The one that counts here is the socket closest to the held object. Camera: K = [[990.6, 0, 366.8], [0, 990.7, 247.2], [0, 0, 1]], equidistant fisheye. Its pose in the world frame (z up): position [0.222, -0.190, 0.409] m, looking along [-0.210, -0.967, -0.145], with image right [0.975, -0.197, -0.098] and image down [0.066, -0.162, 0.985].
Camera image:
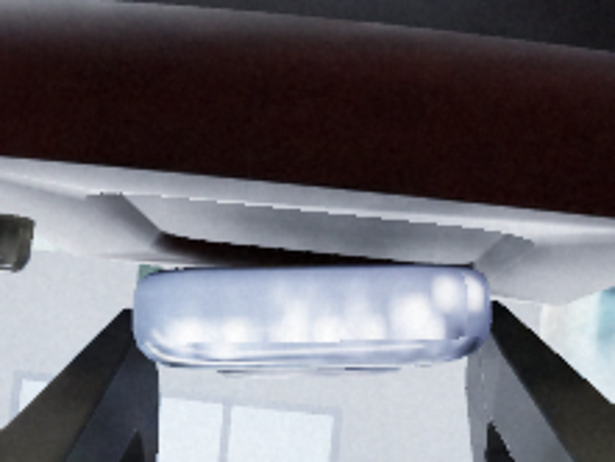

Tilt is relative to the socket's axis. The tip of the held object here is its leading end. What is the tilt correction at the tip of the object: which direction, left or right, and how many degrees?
Right, 7.2°
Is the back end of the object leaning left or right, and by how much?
Right, 7.2°
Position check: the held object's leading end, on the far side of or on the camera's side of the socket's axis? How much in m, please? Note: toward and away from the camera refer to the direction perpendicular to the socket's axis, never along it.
Unclear from this view: somewhere between 0.003 m to the camera's side and 0.008 m to the far side. A closer look or another angle would help.
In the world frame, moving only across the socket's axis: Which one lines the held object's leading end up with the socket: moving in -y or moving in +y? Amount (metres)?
0.000 m
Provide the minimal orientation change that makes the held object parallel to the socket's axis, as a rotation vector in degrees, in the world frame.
[-3, -7, 0]
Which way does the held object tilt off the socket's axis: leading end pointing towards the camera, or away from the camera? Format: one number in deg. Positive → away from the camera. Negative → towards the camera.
-1.0
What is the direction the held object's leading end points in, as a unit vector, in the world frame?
[-0.12, 0.05, -0.99]
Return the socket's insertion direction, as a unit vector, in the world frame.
[0.00, 0.00, -1.00]
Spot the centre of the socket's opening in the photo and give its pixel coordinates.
x=311, y=248
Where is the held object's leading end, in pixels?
x=307, y=282
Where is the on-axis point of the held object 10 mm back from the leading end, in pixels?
x=309, y=364
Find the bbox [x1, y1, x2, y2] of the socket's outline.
[65, 186, 551, 289]
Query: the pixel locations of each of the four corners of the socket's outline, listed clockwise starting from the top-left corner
x=65, y=186, x=551, y=236, x=476, y=289, x=156, y=257
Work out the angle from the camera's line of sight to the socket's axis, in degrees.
82.1
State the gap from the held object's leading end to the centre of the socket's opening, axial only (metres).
0.004
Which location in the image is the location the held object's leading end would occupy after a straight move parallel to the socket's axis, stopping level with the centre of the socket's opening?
x=311, y=249
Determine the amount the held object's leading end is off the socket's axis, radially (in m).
0.000
